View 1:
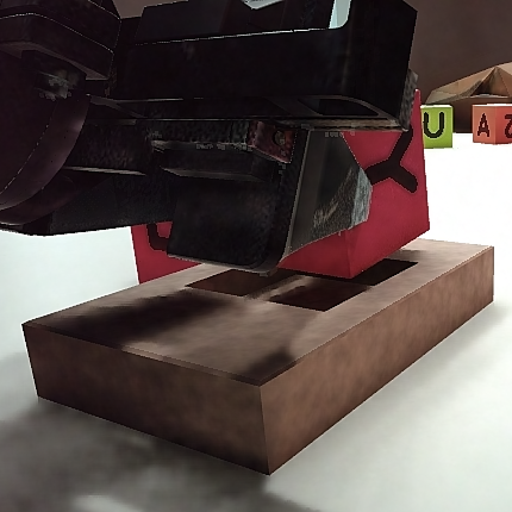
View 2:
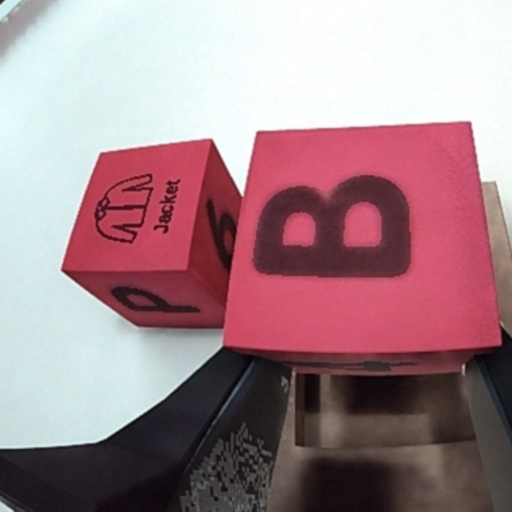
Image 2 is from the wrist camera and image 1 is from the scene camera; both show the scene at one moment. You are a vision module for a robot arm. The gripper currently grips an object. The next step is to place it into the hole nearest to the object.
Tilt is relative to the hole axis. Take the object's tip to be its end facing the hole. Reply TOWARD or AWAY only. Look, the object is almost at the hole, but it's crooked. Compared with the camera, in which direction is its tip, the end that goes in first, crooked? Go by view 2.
AWAY

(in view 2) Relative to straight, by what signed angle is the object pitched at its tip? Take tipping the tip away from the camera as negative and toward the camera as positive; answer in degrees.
-5.7°

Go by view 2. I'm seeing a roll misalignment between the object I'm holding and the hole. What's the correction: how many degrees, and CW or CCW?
2.1° CCW

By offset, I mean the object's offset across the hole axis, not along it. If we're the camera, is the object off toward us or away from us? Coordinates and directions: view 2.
away from us

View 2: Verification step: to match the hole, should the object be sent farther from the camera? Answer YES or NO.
NO

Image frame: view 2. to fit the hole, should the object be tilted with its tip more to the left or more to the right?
left
